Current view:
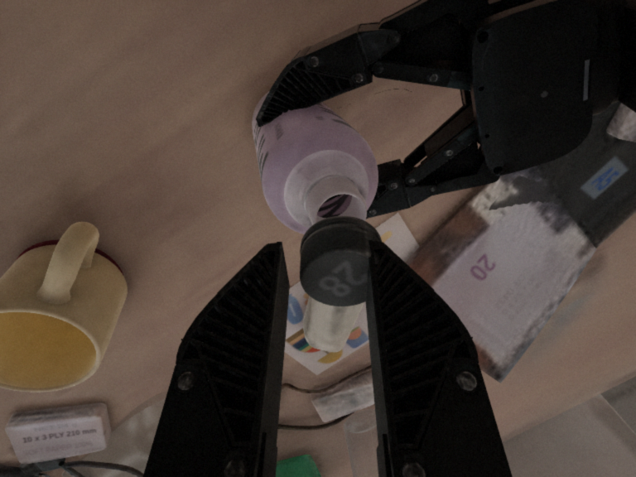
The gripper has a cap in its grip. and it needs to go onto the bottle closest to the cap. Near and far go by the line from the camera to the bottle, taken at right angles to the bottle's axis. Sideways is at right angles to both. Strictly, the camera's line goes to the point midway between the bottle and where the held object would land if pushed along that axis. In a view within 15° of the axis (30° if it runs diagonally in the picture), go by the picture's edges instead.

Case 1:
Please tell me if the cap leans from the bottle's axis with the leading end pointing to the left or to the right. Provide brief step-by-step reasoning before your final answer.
Leading end at (341, 247)
10 mm back along its center line: (341, 266)
If it were straight, that would be at (348, 262)
The difference has a component of 7.5 px to the left
At about 2.82 px/mm, that's 7.5 / 2.82 = 2.7 mm
Its back end leans asin(2.7 / 10) = 16° that way, so its leading end points to the right
Final answer: right
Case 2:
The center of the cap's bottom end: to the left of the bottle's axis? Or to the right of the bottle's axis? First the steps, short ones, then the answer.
Leading end at (341, 247), bottle at (340, 216)
Gap along the axis ≈ 22.1 mm
Pushed straight on, it lands at (327, 220)
Its miss has a component of 12.8 px to the left
Scale that way ≈ 2.31 px/mm
Offset = 12.8 / 2.31 = 5.5 mm
Final answer: left
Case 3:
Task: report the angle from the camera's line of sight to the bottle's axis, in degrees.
32
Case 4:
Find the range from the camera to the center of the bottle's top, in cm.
14.7 cm
